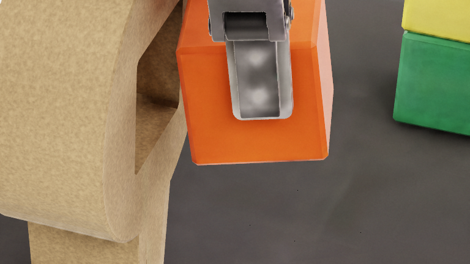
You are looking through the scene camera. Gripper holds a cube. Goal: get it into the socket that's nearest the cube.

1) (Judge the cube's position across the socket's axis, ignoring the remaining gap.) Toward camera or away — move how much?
3.9 mm away from the camera.

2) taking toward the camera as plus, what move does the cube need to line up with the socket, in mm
-3.9 mm

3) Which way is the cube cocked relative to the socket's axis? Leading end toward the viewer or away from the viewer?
toward

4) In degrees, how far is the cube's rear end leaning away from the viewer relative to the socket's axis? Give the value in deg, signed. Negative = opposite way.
5

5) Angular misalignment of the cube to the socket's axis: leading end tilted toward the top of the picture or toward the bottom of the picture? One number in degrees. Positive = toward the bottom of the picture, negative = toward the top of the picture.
15

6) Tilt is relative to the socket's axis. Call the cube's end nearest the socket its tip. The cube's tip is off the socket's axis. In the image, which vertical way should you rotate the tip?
Up

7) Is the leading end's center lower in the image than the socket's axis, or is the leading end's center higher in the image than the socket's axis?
higher

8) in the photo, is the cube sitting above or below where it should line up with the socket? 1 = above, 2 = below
1

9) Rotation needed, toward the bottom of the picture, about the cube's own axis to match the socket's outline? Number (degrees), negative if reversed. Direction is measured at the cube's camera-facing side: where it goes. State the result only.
1

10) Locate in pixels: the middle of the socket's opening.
[159, 85]

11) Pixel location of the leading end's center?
[191, 75]

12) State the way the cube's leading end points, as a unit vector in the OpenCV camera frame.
[-0.99, 0.05, 0.13]

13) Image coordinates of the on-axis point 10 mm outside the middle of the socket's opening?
[184, 91]

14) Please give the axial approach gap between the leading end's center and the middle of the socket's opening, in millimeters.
12.2 mm

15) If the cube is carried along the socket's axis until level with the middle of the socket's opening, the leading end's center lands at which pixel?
[159, 68]

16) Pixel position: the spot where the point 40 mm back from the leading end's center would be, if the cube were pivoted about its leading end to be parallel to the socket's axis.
[295, 97]

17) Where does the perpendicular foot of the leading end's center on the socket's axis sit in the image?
[189, 92]
